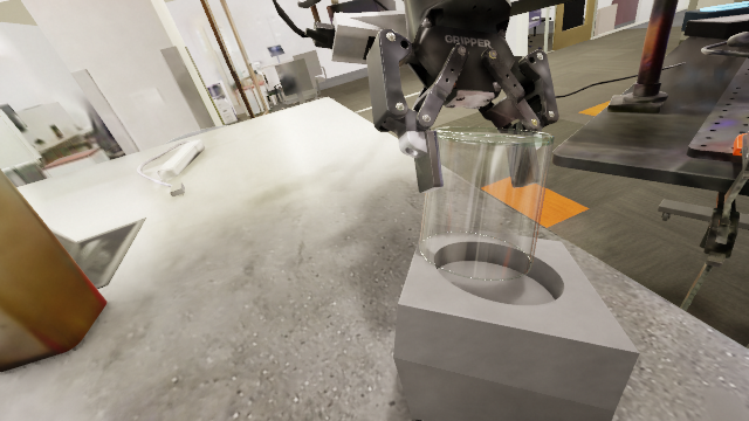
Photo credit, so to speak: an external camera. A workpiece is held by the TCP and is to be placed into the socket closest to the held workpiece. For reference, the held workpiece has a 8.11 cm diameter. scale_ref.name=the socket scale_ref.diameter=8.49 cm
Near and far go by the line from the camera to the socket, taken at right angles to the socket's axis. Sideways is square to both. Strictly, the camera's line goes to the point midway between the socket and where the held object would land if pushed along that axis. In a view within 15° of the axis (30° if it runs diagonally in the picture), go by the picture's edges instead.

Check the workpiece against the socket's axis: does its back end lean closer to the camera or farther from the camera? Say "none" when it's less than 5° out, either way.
none

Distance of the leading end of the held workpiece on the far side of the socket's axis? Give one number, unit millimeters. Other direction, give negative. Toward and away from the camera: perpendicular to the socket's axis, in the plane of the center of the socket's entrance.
+13.7

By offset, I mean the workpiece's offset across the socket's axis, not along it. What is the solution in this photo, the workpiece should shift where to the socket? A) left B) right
B

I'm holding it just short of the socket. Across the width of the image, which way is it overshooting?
To the left.

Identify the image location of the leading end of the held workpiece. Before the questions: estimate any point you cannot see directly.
x=472, y=253

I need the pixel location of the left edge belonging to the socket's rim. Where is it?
x=435, y=254

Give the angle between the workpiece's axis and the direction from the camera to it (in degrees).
65°

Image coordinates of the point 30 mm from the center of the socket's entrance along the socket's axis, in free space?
x=503, y=228

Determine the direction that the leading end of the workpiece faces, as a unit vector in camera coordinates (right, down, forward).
[-0.03, 0.95, 0.32]

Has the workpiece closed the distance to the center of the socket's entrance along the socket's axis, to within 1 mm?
yes

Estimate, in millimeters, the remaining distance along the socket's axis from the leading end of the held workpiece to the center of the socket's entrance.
0.7 mm

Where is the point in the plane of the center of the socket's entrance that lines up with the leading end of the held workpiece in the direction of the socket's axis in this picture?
x=472, y=254
